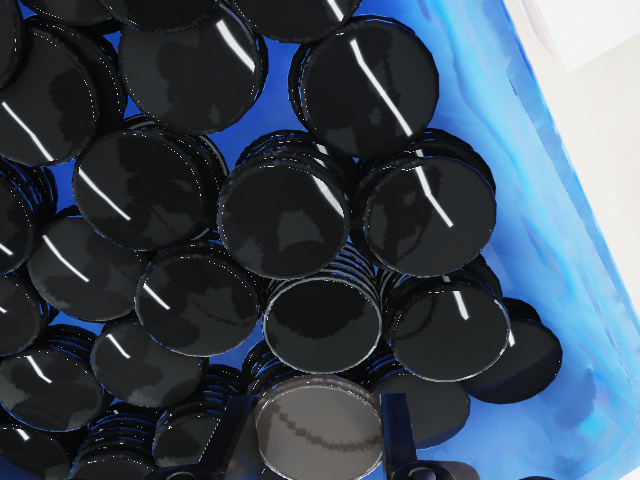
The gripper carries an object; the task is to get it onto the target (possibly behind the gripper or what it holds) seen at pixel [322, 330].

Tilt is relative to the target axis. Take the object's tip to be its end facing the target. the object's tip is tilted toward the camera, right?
no
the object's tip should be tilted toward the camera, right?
yes
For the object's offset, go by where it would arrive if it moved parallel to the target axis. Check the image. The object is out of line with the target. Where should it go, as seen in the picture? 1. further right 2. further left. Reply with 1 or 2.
1
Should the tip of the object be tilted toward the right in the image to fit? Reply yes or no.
no
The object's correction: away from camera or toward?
Toward the camera.
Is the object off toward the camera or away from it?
away
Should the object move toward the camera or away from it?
toward
